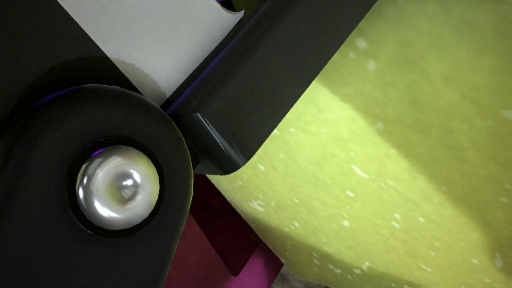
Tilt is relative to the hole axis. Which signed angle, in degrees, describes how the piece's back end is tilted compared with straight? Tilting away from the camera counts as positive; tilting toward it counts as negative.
-13.9°

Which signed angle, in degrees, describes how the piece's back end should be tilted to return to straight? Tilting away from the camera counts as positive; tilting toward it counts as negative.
+13.9°

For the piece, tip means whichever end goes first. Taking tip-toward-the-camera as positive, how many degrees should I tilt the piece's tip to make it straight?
13.9 degrees

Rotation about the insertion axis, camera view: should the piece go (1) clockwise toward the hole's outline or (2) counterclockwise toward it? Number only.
1

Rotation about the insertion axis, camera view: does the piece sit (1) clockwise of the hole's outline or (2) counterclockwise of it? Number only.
2

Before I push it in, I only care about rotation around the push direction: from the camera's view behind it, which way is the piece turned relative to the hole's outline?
Counterclockwise

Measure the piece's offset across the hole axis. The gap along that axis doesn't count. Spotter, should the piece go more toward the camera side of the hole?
Yes

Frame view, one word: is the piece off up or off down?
down
